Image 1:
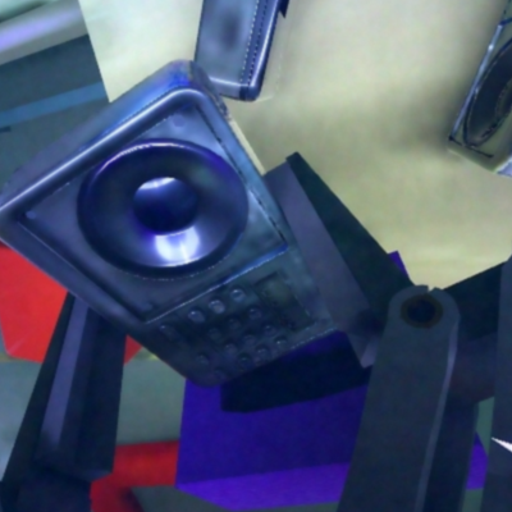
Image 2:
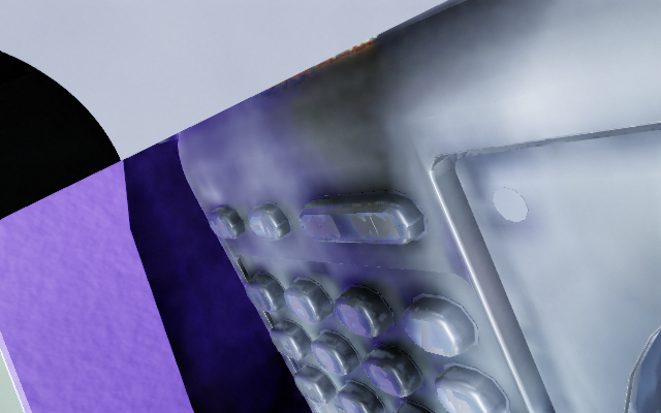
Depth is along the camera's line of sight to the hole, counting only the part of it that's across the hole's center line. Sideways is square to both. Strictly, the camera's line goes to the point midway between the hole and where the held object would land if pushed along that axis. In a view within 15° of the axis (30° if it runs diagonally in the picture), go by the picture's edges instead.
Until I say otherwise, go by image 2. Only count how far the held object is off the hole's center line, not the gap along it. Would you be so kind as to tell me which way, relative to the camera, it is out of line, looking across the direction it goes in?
Away from the camera
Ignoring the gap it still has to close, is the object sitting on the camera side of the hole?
No
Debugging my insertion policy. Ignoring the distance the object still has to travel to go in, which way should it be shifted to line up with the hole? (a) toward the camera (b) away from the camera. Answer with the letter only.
a
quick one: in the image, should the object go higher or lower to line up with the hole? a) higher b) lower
b
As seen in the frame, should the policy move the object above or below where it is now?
Below
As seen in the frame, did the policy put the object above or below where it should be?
Above
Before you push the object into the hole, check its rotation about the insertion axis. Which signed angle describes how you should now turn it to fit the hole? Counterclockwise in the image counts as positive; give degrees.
-11°
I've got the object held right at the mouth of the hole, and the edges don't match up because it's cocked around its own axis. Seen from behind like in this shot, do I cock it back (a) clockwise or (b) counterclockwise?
a
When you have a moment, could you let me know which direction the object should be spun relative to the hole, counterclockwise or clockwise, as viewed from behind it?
Clockwise
